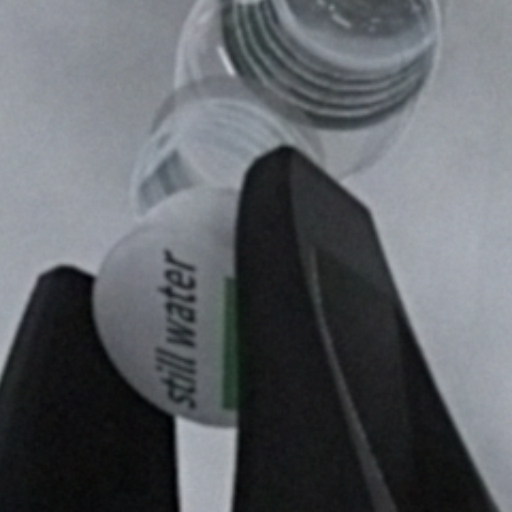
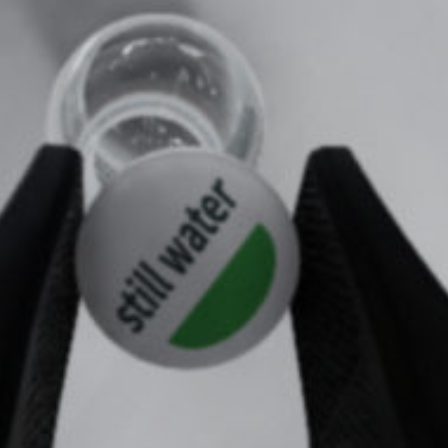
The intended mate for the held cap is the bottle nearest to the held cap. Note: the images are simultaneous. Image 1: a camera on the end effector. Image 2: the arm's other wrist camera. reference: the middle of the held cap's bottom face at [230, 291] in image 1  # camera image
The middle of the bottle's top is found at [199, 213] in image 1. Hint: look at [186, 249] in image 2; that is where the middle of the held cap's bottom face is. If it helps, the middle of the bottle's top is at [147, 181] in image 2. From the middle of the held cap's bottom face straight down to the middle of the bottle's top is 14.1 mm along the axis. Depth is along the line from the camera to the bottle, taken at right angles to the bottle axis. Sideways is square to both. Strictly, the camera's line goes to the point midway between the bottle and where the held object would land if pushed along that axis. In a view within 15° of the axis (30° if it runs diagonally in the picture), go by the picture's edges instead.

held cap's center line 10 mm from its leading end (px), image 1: [200, 328]
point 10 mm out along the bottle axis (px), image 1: [176, 248]
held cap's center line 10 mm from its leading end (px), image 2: [187, 261]
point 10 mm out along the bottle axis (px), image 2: [145, 193]
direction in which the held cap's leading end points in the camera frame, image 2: [0.03, 0.10, 0.99]
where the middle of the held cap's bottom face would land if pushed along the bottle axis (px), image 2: [184, 225]
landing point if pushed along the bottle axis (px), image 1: [259, 237]
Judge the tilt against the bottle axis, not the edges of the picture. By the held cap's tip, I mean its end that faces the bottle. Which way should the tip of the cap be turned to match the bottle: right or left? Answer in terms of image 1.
Left
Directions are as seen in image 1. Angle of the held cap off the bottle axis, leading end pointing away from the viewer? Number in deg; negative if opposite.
+3.1
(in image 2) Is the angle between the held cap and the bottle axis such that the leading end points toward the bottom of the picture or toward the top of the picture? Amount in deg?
down, 7.5°
